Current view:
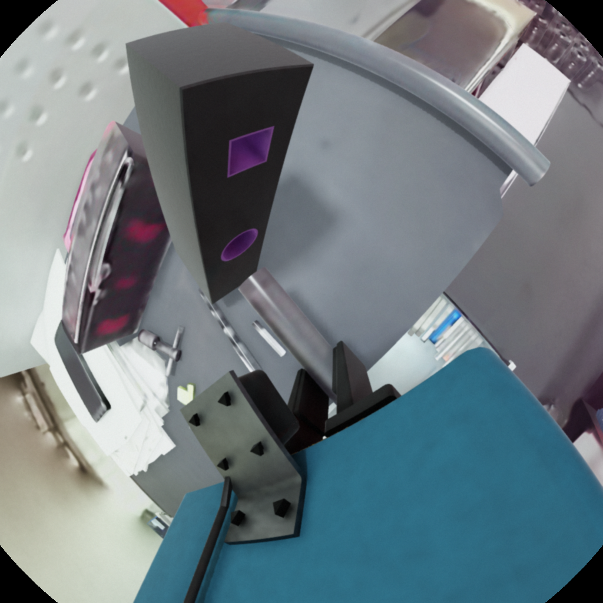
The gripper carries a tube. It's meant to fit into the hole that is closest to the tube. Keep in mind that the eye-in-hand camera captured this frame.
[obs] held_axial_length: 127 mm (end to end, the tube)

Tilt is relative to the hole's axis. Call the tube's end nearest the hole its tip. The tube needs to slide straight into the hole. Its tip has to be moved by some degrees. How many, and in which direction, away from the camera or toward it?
6 degrees, away from the camera.
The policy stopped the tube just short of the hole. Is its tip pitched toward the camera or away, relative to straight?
Its tip is pitched toward the camera.
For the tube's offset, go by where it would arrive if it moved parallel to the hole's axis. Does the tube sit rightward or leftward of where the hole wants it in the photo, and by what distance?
Leftward, 6.3 mm
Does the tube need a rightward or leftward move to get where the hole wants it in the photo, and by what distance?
Rightward, 6.3 mm
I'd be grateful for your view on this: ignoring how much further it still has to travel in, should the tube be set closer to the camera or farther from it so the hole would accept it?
farther
